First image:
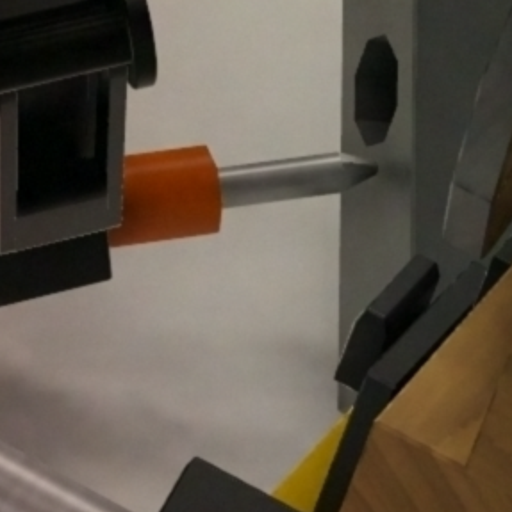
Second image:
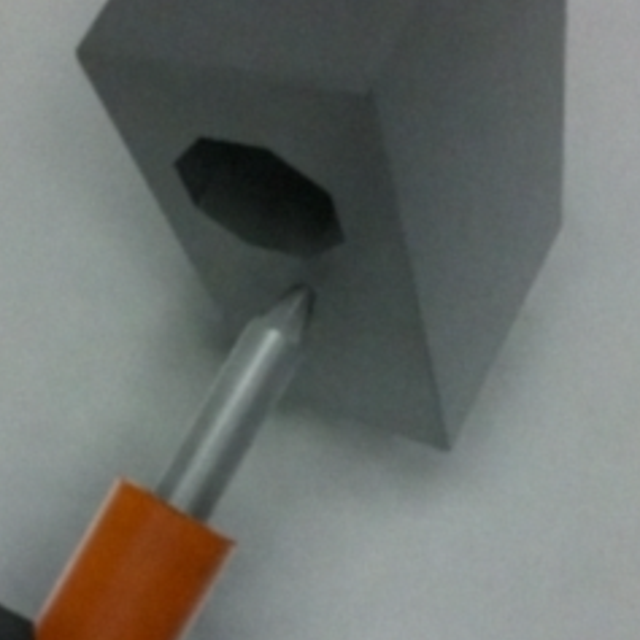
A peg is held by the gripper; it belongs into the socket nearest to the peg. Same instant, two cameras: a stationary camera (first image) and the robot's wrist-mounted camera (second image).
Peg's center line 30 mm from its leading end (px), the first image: (183,193)
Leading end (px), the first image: (376,167)

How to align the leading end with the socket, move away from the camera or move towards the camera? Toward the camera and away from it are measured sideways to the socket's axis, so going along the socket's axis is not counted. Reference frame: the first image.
Away
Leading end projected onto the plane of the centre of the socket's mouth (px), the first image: (382,167)

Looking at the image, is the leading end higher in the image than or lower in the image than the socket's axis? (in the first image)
Lower
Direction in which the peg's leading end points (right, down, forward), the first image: [0.93, -0.13, 0.34]
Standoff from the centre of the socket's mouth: 0.9 mm
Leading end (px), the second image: (306,286)
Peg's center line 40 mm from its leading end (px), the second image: (110,626)
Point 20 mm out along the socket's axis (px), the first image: (251,81)
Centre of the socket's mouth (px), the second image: (257,201)

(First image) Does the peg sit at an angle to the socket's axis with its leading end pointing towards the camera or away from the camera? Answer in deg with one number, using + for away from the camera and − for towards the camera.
-5

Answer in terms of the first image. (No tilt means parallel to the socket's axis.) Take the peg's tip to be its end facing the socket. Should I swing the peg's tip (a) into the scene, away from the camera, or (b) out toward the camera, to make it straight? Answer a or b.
a
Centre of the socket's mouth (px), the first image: (375,90)

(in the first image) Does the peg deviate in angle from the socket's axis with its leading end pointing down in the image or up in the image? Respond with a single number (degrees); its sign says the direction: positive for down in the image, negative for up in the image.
-11
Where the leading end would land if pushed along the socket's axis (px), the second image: (310,279)
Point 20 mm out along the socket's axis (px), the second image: (153,382)
